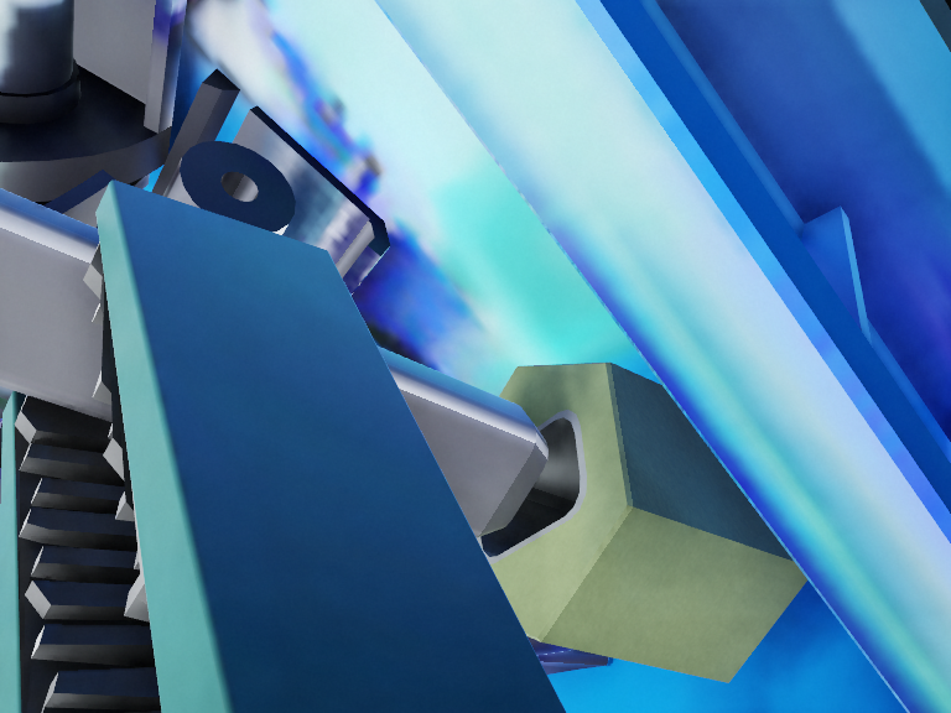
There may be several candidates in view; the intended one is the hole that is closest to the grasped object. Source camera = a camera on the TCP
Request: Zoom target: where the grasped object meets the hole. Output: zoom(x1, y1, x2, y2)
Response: zoom(370, 340, 630, 600)
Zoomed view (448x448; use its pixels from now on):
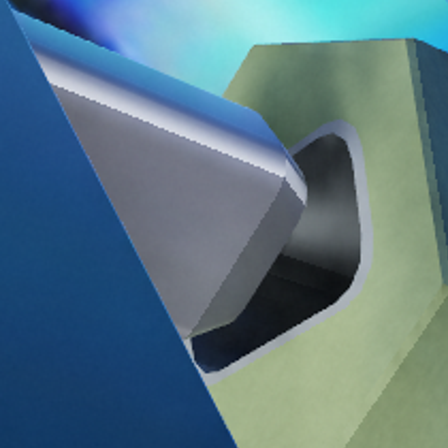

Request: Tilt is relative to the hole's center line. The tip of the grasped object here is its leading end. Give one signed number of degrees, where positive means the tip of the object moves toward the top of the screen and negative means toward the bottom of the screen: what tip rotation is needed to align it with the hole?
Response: 2

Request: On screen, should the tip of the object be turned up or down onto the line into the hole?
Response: up

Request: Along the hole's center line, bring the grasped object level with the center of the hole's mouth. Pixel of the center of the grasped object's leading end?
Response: (282, 249)

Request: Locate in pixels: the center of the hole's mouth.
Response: (268, 254)

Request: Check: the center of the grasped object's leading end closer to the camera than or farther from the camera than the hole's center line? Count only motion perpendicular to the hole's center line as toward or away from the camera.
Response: closer

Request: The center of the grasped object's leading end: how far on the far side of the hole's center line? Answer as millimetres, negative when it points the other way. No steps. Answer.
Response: -2

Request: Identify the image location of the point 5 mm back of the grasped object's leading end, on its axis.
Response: (201, 220)

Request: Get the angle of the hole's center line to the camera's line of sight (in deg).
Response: 55°

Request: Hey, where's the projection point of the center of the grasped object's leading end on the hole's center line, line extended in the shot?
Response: (238, 245)

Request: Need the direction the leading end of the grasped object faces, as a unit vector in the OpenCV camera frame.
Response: [0.82, 0.36, 0.45]

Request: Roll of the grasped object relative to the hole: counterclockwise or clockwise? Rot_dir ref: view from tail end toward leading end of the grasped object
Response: counterclockwise

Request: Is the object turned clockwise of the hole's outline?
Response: No.

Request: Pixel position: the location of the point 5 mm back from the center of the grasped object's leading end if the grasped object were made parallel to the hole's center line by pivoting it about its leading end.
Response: (201, 222)

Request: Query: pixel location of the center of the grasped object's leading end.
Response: (252, 239)

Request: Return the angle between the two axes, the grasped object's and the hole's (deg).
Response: 3°
